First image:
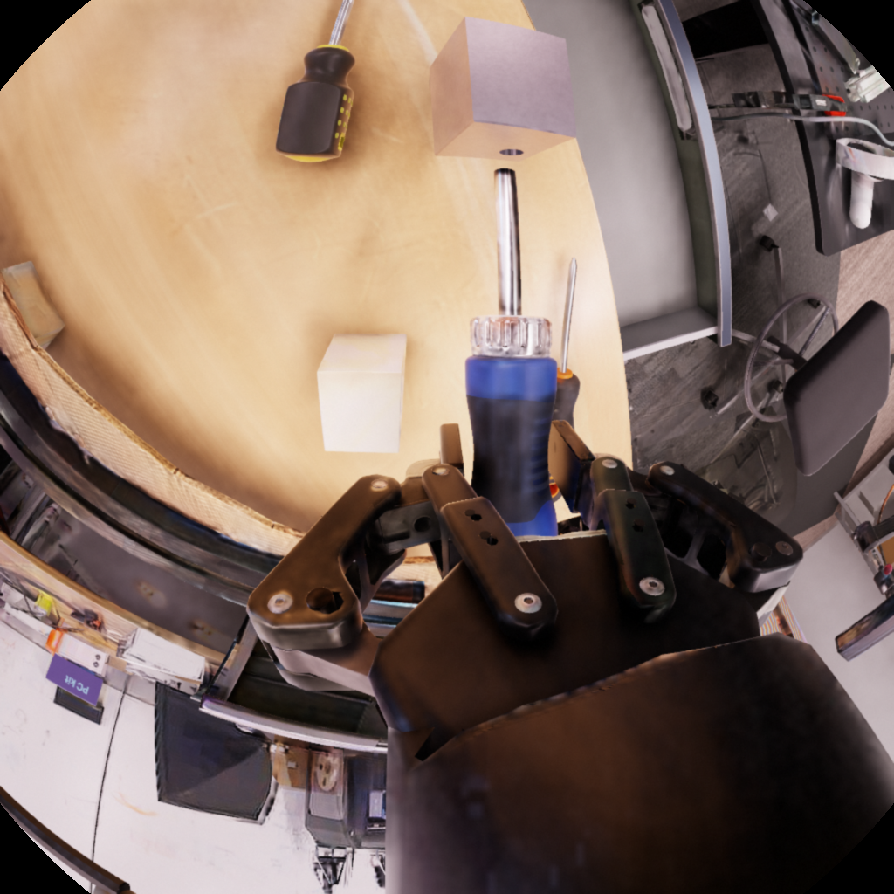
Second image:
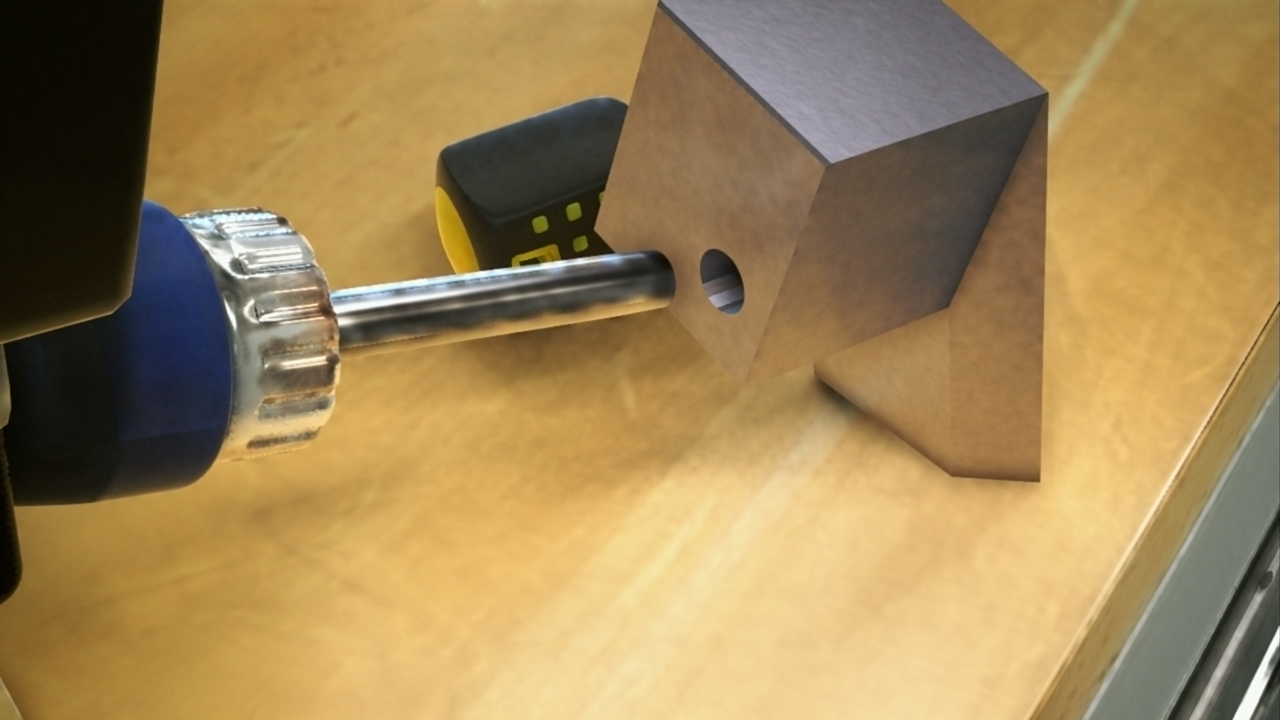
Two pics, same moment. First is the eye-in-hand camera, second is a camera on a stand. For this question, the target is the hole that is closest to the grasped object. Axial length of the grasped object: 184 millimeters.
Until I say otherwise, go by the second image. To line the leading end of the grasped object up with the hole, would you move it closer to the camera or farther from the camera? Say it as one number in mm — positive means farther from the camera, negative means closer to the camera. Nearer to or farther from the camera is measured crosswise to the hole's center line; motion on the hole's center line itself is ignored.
-1.8
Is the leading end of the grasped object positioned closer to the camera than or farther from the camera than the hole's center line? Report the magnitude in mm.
farther, 1.8 mm
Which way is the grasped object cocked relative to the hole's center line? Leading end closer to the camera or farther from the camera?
farther
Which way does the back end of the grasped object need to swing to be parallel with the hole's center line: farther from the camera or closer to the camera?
farther
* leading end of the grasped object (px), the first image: (504, 172)
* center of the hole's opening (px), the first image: (511, 152)
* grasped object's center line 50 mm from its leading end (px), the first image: (509, 299)
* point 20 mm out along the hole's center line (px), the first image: (514, 200)
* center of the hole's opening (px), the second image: (722, 281)
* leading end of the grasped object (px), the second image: (657, 278)
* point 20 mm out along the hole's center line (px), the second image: (606, 323)
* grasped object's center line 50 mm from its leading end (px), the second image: (332, 319)
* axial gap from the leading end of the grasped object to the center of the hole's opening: 8.8 mm
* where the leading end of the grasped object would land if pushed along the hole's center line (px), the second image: (706, 261)
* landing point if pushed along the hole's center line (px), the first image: (503, 151)
